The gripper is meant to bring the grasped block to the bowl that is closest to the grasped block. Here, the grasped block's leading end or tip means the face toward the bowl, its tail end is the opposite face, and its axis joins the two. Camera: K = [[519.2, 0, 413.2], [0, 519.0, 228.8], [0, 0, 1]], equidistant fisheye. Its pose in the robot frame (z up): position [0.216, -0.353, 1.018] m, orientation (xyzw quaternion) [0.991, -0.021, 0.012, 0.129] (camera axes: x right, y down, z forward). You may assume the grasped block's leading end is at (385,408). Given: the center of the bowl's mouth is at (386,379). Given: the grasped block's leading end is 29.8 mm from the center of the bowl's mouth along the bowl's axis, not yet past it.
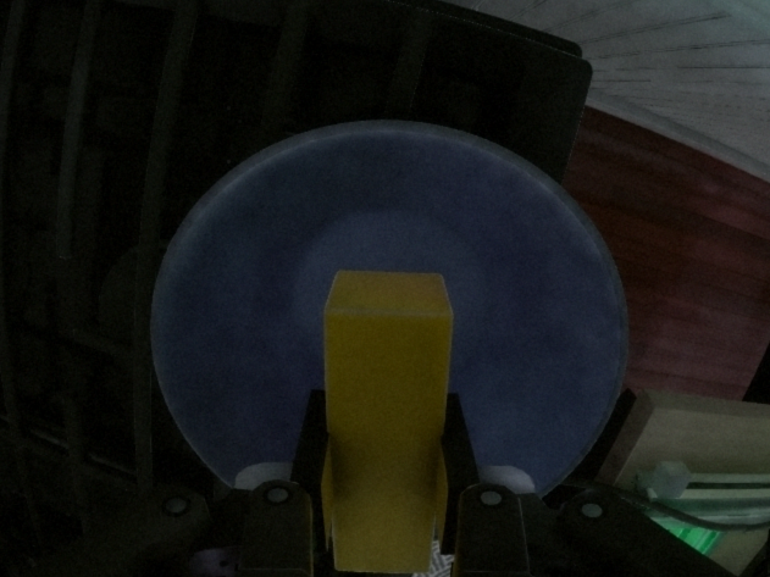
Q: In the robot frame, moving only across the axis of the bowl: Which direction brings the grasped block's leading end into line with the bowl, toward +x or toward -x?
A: -x
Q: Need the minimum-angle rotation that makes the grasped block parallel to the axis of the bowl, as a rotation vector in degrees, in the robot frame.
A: [1, 0, 0]
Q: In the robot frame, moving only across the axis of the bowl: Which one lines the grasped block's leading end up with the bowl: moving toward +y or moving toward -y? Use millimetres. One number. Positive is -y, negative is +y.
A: 8.6
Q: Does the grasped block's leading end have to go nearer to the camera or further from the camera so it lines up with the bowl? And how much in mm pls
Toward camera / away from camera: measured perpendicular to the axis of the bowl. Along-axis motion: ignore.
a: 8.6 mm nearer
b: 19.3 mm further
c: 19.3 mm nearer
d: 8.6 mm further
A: d
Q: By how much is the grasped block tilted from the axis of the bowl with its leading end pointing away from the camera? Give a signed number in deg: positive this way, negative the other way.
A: 1
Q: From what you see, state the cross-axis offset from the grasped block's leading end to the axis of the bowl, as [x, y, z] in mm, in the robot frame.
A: [-0.8, -8.6, 0.0]
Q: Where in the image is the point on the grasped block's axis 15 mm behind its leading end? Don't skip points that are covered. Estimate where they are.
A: (384,440)
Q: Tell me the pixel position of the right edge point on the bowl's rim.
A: (616,379)
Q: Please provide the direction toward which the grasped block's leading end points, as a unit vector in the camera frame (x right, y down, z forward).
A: [-0.03, -0.23, 0.97]
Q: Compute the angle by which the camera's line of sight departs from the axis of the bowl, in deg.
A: 31
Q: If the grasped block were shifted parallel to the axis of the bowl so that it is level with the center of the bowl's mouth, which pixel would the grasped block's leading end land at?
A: (387,357)
